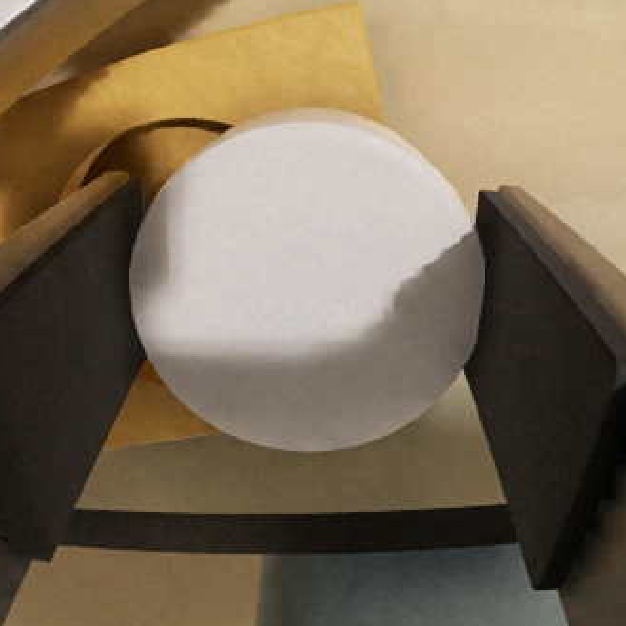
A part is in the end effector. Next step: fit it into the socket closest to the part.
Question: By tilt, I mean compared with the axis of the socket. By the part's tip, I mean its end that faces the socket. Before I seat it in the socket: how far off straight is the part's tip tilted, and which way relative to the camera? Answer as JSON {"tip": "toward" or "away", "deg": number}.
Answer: {"tip": "away", "deg": 4}

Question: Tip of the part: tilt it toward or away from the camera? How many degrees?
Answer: Toward, 4°

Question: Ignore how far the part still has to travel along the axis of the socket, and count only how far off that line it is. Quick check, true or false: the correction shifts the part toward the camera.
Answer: False

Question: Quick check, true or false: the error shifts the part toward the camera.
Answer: True

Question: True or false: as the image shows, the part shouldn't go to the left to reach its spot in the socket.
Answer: False

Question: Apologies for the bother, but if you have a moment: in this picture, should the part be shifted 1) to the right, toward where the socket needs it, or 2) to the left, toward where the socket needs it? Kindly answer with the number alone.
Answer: 2

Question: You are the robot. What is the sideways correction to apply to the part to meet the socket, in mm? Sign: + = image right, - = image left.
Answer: -20.0 mm
